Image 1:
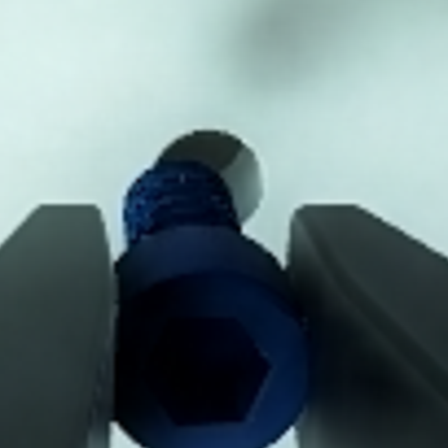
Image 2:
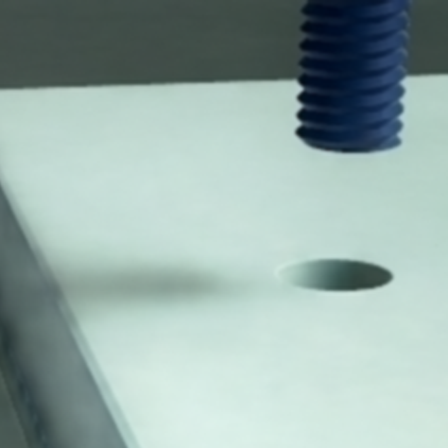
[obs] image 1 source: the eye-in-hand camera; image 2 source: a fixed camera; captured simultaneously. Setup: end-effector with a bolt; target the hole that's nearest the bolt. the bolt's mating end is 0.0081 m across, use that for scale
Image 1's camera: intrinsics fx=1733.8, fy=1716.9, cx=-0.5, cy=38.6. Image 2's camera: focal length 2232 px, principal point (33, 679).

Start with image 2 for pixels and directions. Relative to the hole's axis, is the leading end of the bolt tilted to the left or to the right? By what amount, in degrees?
0°
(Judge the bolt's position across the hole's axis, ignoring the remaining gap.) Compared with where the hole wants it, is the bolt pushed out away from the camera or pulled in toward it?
Pulled in
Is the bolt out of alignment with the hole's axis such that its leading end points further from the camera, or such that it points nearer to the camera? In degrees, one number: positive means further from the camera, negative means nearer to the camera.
1
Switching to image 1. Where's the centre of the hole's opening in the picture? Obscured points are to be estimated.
(207, 183)
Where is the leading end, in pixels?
(177, 208)
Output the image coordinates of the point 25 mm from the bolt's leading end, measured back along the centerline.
(201, 347)
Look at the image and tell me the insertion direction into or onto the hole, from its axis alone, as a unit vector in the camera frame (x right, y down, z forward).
[0.03, -0.25, 0.97]
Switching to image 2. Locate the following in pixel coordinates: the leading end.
(348, 140)
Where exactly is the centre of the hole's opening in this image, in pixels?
(334, 273)
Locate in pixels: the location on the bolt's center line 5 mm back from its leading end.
(351, 74)
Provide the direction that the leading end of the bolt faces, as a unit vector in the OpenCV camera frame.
[0.01, 0.89, 0.46]
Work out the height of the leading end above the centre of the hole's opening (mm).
12 mm
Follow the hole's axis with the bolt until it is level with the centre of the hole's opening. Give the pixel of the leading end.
(339, 287)
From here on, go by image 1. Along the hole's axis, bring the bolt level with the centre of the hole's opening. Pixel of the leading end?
(168, 158)
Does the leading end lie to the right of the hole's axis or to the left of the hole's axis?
Left
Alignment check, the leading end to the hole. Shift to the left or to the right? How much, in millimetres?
Right, 3 mm
